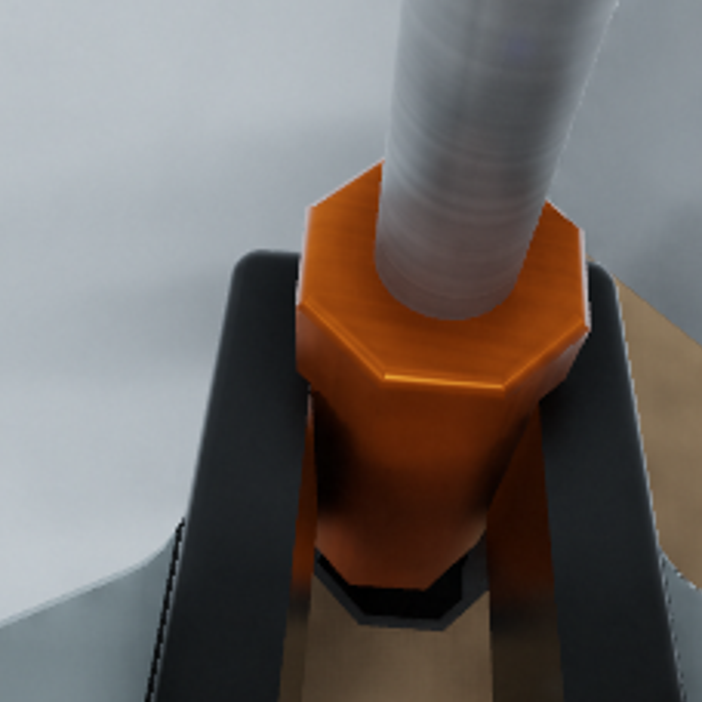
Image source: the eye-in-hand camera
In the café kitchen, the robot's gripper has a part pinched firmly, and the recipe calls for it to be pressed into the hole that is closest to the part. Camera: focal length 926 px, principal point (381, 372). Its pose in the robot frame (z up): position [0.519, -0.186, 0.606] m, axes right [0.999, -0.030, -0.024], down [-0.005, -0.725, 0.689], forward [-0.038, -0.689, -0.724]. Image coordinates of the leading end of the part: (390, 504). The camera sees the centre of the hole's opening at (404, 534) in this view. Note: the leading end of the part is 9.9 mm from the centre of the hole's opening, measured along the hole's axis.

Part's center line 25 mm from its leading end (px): (418, 381)
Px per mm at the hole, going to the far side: 9.0
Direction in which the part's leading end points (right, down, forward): [-0.07, 0.46, 0.88]
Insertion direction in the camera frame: [-0.09, 0.55, 0.83]
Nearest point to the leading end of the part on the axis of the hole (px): (416, 492)
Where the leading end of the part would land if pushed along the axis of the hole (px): (381, 546)
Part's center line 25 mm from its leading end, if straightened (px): (424, 350)
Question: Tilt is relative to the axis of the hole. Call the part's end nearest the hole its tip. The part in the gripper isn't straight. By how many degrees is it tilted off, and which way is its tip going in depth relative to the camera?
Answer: 6°, tip away from the camera
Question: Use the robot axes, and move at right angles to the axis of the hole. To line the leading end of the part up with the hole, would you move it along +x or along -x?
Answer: +x
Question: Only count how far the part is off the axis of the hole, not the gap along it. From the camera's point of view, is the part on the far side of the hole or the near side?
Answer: The near side
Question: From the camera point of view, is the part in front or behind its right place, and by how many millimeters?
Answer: In front, 2 mm
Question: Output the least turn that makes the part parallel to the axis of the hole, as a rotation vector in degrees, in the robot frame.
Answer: [-6, 1, -1]
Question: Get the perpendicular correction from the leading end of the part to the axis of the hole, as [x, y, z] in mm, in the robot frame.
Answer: [2.4, 0.0, -1.5]
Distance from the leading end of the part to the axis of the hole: 3 mm
